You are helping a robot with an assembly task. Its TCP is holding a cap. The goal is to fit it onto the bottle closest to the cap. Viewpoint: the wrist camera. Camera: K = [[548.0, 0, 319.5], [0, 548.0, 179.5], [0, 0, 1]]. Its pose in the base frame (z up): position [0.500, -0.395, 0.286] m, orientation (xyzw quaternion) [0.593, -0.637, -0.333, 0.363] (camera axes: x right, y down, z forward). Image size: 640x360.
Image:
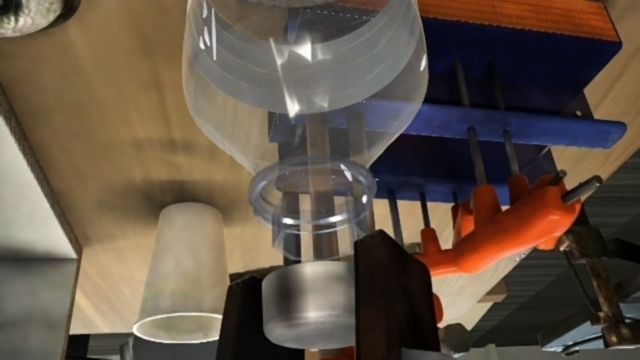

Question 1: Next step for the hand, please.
Shift the cap 4 mm nearer to the camera. Then slide it straight on.
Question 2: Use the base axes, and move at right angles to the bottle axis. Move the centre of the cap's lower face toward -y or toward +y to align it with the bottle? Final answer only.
-y
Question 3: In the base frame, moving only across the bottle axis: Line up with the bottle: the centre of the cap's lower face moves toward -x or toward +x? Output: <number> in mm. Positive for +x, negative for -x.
4
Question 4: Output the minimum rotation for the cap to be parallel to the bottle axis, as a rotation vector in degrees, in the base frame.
[1, 1, 0]
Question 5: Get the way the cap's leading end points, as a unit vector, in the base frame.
[0.01, -0.01, -1.00]
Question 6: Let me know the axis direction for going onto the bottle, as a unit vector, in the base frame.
[0.00, 0.00, -1.00]
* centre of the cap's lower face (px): (321, 283)
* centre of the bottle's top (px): (321, 242)
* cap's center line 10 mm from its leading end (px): (324, 328)
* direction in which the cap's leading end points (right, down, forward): [-0.05, -0.86, 0.50]
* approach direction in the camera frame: [-0.07, -0.85, 0.52]
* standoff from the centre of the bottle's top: 8 mm
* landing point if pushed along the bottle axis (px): (319, 250)
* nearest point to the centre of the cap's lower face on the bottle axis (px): (323, 277)
